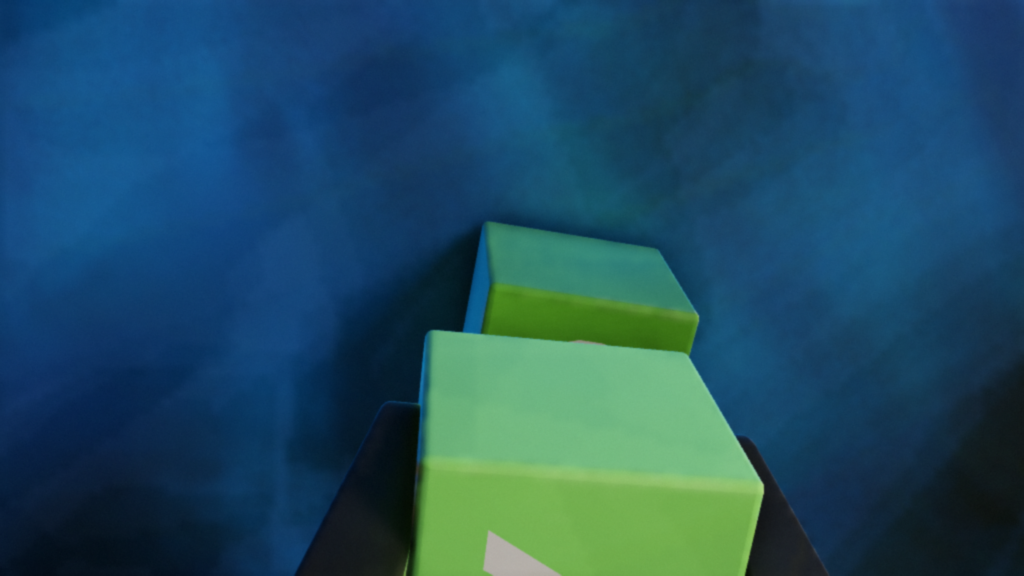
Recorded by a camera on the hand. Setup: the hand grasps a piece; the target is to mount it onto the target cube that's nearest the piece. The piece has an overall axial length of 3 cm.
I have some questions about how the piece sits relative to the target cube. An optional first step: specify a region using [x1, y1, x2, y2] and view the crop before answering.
[390, 46, 920, 576]
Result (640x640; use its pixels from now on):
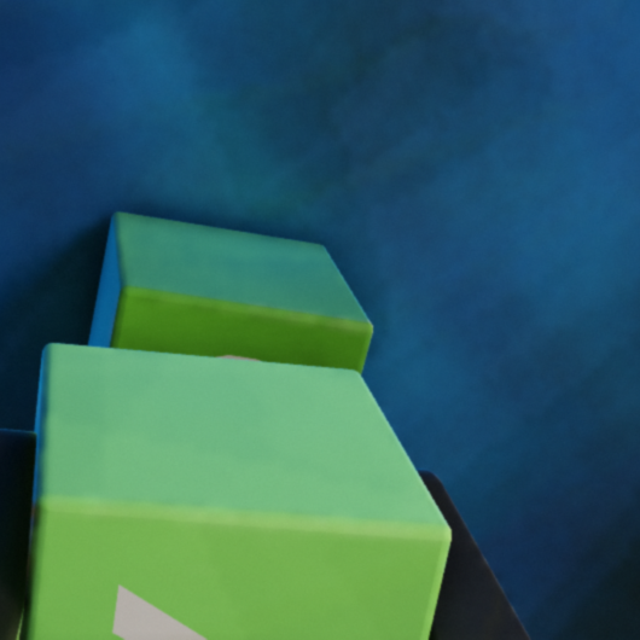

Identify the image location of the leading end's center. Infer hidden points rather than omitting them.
(183, 496)

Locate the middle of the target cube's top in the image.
(223, 423)

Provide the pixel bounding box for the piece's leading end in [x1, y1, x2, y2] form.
[15, 339, 360, 637]

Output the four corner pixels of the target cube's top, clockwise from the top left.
(120, 286), (377, 326), (317, 548), (76, 517)

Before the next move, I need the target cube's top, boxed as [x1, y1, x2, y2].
[76, 286, 377, 548]

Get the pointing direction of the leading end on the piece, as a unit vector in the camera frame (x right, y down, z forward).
[-0.06, -0.33, 0.94]

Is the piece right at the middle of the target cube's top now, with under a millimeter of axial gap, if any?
No

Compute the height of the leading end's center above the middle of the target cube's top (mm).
24.8 mm

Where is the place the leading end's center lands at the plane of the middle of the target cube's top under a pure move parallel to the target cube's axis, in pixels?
(164, 386)

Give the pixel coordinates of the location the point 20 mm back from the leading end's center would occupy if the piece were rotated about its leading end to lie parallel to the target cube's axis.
(204, 622)

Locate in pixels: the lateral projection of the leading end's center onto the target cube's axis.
(253, 538)

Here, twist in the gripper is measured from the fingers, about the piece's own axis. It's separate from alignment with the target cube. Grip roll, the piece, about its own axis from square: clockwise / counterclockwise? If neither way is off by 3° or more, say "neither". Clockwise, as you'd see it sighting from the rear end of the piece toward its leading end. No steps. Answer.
neither

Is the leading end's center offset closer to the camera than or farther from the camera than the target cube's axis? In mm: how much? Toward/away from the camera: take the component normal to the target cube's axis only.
Closer, 6.3 mm

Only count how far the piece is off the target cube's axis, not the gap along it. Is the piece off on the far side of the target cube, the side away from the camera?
No

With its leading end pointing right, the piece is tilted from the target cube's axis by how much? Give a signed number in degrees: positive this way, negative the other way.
-1

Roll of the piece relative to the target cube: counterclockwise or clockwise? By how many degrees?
Counterclockwise, 4°

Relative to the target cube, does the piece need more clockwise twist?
Yes.

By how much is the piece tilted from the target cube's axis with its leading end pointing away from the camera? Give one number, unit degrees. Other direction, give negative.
2

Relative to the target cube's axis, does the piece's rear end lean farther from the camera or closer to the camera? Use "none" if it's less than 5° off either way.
none
